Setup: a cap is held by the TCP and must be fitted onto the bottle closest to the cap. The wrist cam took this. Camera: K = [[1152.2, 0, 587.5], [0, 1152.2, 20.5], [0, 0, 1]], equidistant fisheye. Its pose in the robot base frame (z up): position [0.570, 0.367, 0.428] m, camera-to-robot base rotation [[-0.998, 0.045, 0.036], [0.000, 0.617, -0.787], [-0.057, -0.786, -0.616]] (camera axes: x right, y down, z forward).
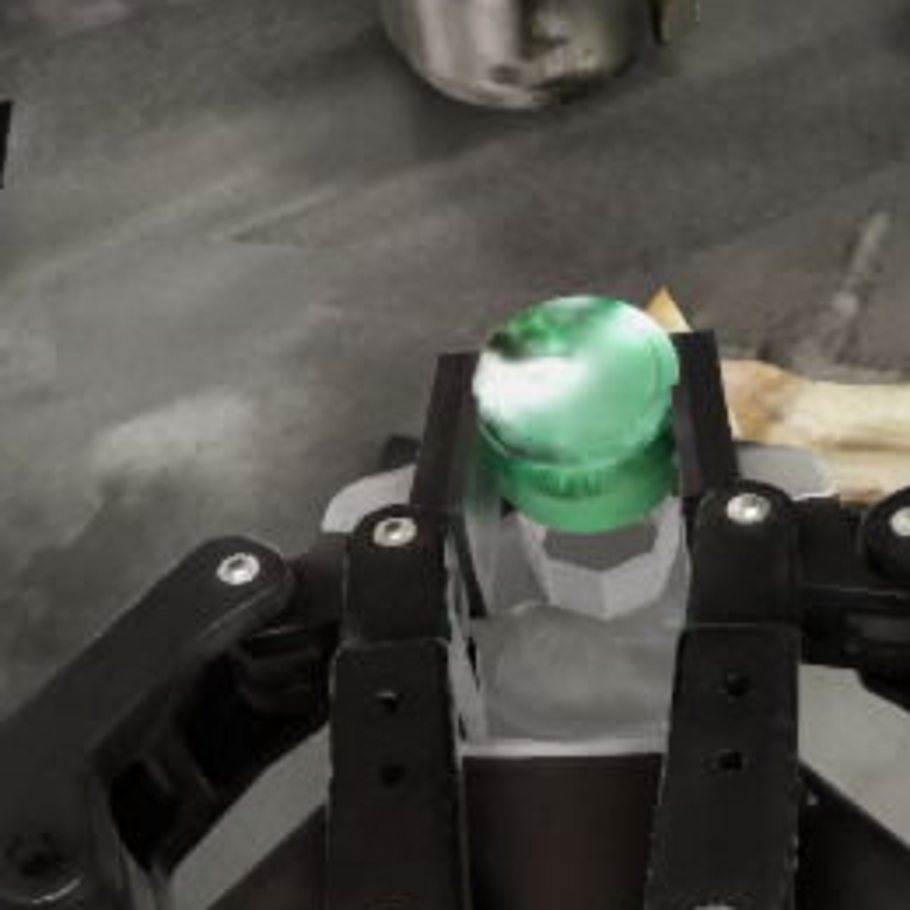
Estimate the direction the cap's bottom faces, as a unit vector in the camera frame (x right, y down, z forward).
[0.11, 0.79, 0.60]
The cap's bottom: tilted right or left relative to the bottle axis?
Right
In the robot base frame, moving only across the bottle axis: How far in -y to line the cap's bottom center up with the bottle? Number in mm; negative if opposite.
-6
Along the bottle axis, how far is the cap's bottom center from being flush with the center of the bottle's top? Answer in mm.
10 mm
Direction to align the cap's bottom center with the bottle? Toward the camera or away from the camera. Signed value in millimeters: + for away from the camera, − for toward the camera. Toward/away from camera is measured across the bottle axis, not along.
-6
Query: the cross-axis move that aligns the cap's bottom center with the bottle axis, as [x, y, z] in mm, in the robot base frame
[-0.8, 5.9, 0.0]
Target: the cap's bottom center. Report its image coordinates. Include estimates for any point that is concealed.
[588, 448]
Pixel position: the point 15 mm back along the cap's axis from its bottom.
[577, 394]
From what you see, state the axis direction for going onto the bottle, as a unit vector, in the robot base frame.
[0.00, 0.00, -1.00]
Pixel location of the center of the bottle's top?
[597, 510]
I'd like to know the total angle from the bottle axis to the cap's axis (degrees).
3°
